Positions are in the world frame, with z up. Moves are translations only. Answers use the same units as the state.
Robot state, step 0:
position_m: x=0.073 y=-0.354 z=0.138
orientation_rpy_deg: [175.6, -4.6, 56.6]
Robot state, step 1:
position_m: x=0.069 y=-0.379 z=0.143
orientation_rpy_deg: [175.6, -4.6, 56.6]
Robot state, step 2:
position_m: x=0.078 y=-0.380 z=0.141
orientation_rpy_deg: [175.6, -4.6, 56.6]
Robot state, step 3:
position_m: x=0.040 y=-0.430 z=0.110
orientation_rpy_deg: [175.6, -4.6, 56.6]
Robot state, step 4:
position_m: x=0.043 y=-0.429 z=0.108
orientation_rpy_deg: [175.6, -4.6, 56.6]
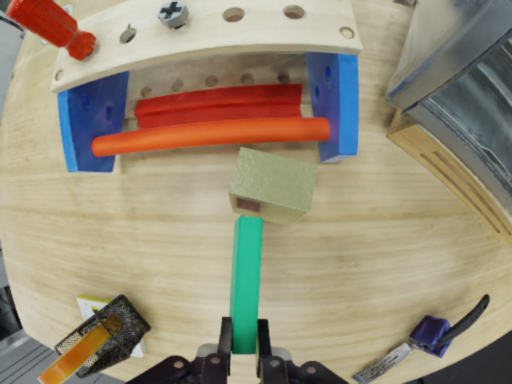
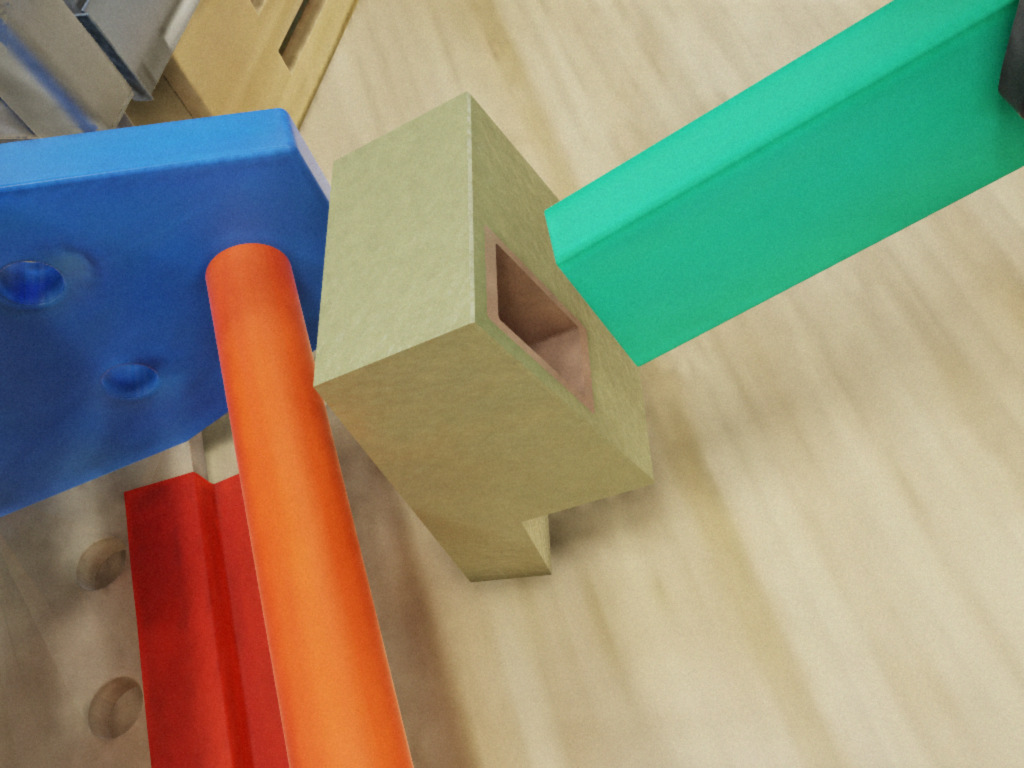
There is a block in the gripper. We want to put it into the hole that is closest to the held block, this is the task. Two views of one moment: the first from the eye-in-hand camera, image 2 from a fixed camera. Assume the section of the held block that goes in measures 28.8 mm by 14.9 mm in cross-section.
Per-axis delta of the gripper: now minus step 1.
x=-0.026 y=-0.050 z=-0.035
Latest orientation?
[175.6, -4.6, 56.6]
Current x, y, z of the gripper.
x=0.043 y=-0.429 z=0.108
